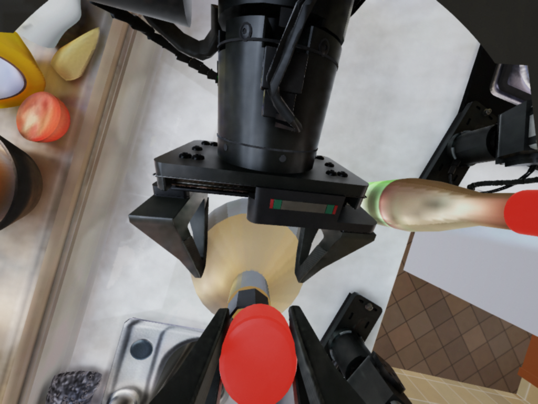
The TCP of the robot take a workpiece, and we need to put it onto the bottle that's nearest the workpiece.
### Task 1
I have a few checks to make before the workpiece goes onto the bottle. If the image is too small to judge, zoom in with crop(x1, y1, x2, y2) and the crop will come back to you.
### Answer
crop(200, 250, 350, 400)
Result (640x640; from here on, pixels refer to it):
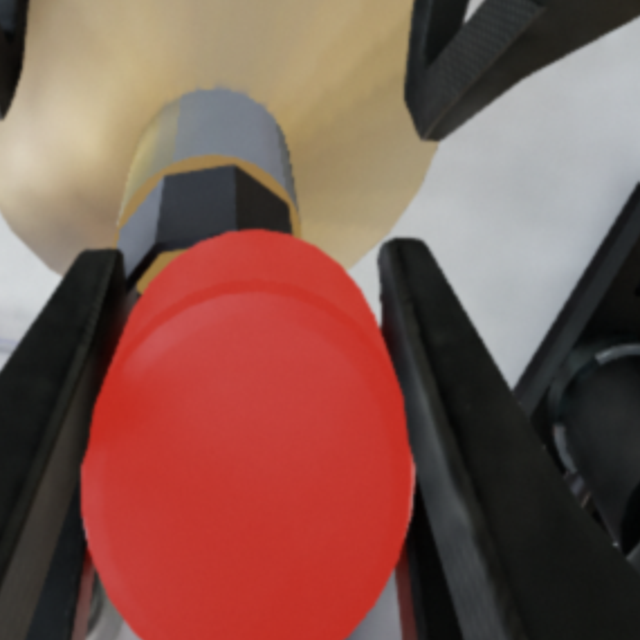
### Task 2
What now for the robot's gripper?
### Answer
Swing the workpiece's tail end 3 deg right and 16 deg away from the camera, pivoting on its leading end. Shift the workpiece 5 mm left. Then slide it straight on.
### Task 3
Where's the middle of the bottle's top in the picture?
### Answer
(206, 331)
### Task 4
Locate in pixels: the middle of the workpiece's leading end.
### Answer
(251, 373)
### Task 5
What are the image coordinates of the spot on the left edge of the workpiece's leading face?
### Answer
(116, 381)
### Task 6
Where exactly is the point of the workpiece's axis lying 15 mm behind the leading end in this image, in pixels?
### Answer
(249, 448)
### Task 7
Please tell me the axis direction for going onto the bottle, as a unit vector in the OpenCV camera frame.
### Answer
[-0.10, -0.04, 0.99]
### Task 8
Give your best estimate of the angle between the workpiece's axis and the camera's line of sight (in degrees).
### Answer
23
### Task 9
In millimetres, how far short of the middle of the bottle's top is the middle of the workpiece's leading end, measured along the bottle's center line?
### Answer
7 mm
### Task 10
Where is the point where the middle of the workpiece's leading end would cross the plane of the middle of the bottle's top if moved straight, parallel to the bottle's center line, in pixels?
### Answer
(249, 331)
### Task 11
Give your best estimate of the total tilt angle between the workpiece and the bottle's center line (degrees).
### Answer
16
